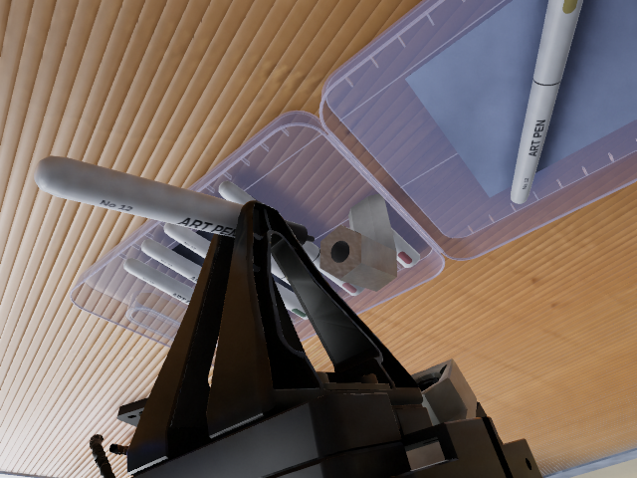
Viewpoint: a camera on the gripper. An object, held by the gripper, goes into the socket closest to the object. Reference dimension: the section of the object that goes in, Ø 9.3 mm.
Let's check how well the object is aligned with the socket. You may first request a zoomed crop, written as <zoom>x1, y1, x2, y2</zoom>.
<zoom>280, 220, 380, 320</zoom>
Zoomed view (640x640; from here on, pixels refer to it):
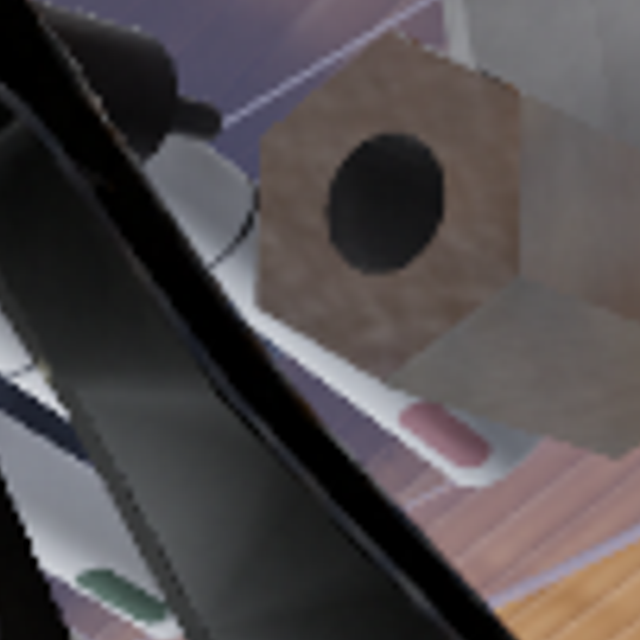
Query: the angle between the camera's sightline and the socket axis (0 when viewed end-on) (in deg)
36°
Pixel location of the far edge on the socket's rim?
x=331, y=180
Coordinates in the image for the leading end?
x=215, y=125
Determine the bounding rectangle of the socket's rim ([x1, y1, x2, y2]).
[326, 132, 445, 273]
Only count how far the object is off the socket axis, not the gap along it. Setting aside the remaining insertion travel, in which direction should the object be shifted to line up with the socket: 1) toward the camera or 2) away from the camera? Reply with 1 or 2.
2
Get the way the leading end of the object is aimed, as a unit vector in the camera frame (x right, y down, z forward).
[0.61, 0.15, 0.78]
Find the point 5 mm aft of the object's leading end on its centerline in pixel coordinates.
x=166, y=113
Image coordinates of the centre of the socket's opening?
x=384, y=202
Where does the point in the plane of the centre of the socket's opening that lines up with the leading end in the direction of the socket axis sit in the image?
x=431, y=214
